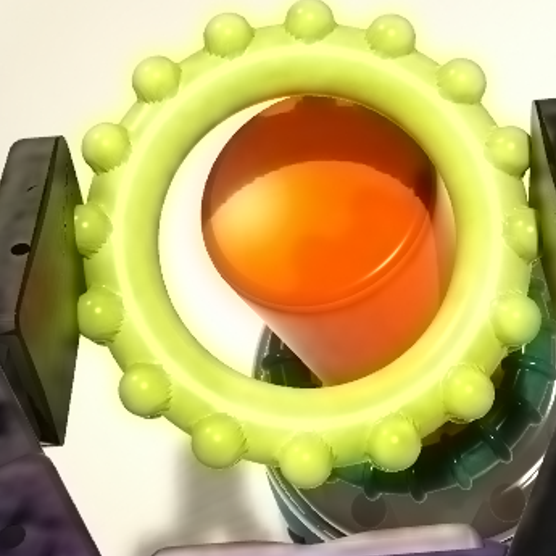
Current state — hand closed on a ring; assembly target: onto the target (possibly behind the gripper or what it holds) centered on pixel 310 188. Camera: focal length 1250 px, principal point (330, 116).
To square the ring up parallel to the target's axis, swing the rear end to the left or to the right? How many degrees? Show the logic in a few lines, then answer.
Bottom at (308, 245)
10 mm back along its center line: (307, 235)
If it were straight, that would be at (288, 216)
The difference has a component of 17.9 px to the right
At about 6.94 px/mm, that's 17.9 / 6.94 = 2.6 mm
Its rear end leans asin(2.6 / 10) = 15° that way, so its bottom points to the left
So: 15° left
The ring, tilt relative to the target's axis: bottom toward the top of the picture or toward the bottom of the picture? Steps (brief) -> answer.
Bottom at (308, 245)
10 mm back along its center line: (307, 235)
If it were straight, that would be at (288, 216)
The difference has a component of 18.3 px toward the bottom of the picture
At about 6.54 px/mm, that's 18.3 / 6.54 = 2.8 mm
Its rear end leans asin(2.8 / 10) = 16° that way, so its bottom points toward the top of the picture
So: Up
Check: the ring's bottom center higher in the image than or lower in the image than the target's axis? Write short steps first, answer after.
Bottom at (308, 245), target at (310, 188)
Gap along the axis ≈ 13.2 mm
Pushed straight on, it lands at (333, 279)
Its miss has a component of 94.3 px toward the bottom of the picture
Scale that way ≈ 5.75 px/mm
Offset = 94.3 / 5.75 = 16.4 mm
So: Lower
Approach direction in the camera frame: [0.28, 0.49, 0.83]
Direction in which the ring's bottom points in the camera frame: [0.01, 0.24, 0.97]
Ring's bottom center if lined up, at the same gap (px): (285, 150)
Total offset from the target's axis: 16.8 mm
